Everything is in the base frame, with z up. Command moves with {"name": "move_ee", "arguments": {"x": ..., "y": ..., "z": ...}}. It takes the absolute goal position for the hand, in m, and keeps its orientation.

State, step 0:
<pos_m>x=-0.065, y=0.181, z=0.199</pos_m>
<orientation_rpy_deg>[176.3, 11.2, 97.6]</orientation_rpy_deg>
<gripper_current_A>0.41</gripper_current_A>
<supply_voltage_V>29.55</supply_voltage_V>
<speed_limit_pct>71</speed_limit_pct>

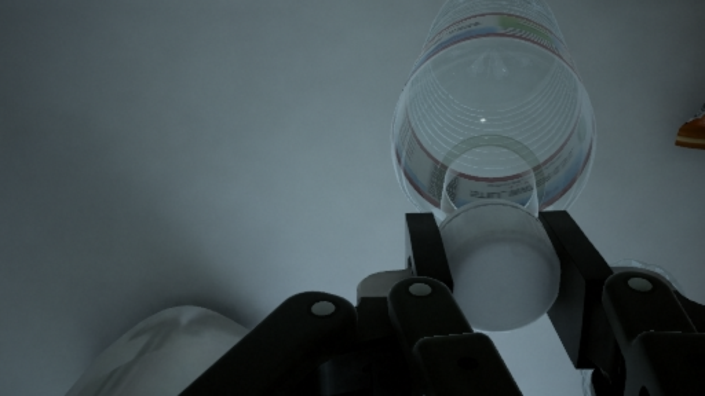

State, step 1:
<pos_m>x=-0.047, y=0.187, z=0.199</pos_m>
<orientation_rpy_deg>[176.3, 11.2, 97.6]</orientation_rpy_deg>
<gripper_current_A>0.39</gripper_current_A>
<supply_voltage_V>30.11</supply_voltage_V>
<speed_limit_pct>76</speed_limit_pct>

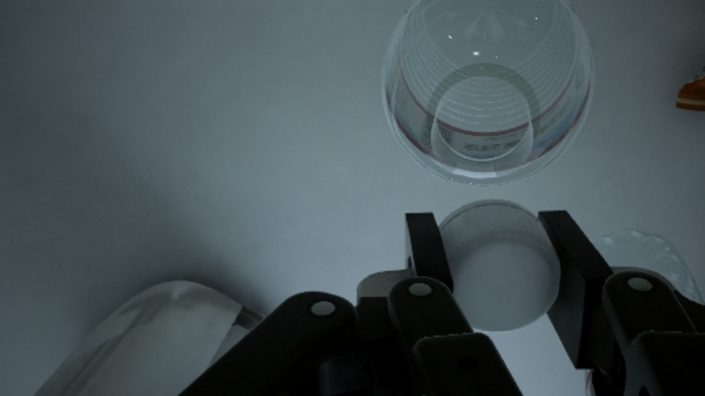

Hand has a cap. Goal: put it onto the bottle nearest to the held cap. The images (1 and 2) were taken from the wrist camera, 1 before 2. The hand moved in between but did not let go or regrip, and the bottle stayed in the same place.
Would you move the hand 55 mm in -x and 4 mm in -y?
{"name": "move_ee", "arguments": {"x": -0.102, "y": 0.183, "z": 0.199}}

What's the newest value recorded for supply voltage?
30.11 V

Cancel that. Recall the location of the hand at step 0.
x=-0.065, y=0.181, z=0.199

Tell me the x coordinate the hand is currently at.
-0.047
